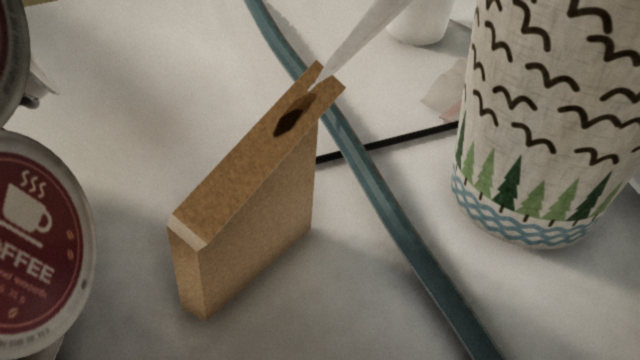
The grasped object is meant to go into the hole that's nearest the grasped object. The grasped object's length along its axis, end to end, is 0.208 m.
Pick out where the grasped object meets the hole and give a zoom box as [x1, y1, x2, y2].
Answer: [250, 0, 440, 190]
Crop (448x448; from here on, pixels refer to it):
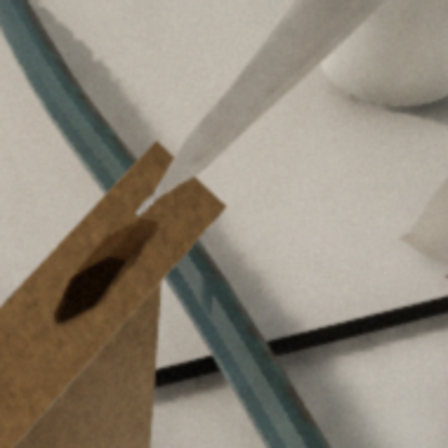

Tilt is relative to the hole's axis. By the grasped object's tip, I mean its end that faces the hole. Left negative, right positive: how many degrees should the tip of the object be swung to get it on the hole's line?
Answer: -3°

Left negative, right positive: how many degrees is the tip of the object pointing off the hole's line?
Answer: 3°

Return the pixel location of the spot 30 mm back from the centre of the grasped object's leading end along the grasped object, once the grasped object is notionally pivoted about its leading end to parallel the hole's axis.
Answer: [320, 6]

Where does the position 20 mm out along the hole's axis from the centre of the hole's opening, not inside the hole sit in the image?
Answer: [158, 206]

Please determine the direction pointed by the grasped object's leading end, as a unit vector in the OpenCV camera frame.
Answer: [-0.26, 0.10, 0.96]

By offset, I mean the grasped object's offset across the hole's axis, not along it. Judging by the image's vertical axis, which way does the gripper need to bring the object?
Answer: Down

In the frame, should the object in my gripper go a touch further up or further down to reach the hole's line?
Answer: down

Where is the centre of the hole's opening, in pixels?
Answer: [104, 267]

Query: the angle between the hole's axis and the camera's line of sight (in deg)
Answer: 24 deg

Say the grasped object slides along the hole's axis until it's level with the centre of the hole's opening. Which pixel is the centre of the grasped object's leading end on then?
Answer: [118, 240]

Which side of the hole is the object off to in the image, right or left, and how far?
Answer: Right, 2 mm

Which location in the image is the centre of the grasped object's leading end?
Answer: [189, 158]

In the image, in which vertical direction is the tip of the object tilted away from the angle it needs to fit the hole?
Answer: Up

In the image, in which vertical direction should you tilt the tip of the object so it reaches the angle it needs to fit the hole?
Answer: Down
